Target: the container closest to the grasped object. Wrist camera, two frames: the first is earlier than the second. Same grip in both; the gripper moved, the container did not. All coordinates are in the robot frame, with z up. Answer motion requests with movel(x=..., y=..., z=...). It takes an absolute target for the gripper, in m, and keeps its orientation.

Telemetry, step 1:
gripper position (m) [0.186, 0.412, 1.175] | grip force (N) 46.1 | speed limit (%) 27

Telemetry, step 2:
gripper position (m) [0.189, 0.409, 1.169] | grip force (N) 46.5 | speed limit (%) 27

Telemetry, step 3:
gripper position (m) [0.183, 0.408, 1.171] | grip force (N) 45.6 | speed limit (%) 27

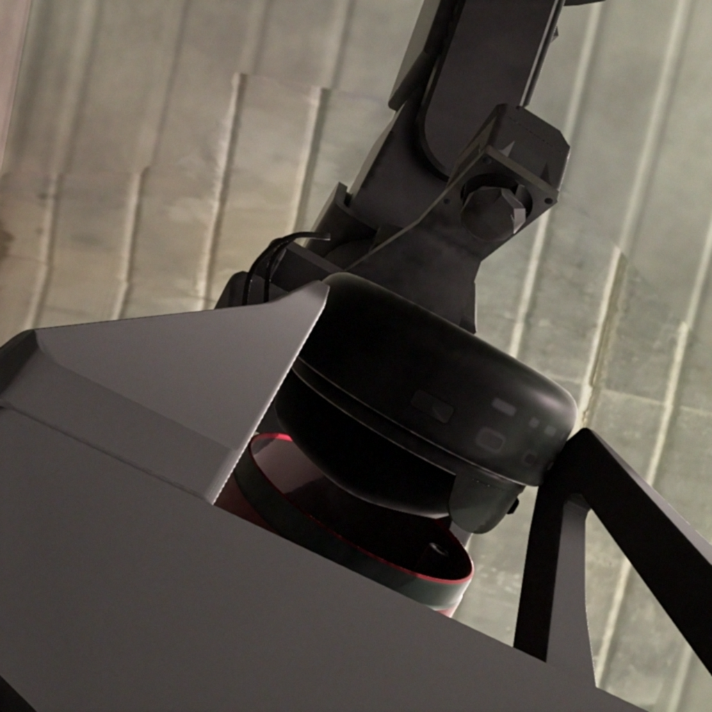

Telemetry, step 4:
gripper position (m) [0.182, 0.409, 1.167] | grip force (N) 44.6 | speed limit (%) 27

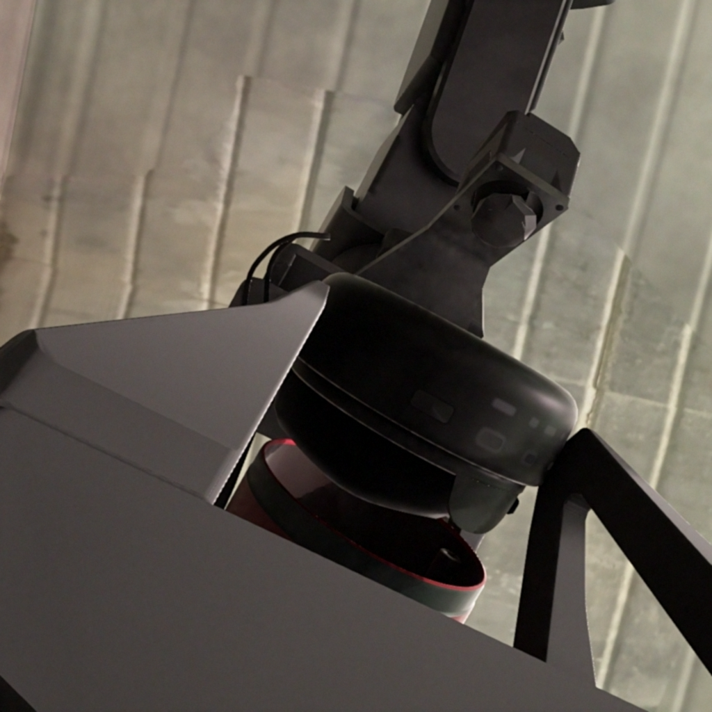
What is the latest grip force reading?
44.6 N
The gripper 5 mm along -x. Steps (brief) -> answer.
Now at [0.182, 0.409, 1.167]
Move by [-0.005, 0.000, 0.000]
x: 0.182 - 0.005 = 0.177
y: 0.409 + 0.000 = 0.409
z: 1.167 + 0.000 = 1.167
Answer: movel(x=0.177, y=0.409, z=1.167)
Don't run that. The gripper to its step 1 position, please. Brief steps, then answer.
Now at [0.182, 0.409, 1.167]
Move by [0.004, 0.003, 0.008]
x: 0.182 + 0.004 = 0.186
y: 0.409 + 0.003 = 0.412
z: 1.167 + 0.008 = 1.175
Answer: movel(x=0.186, y=0.412, z=1.175)
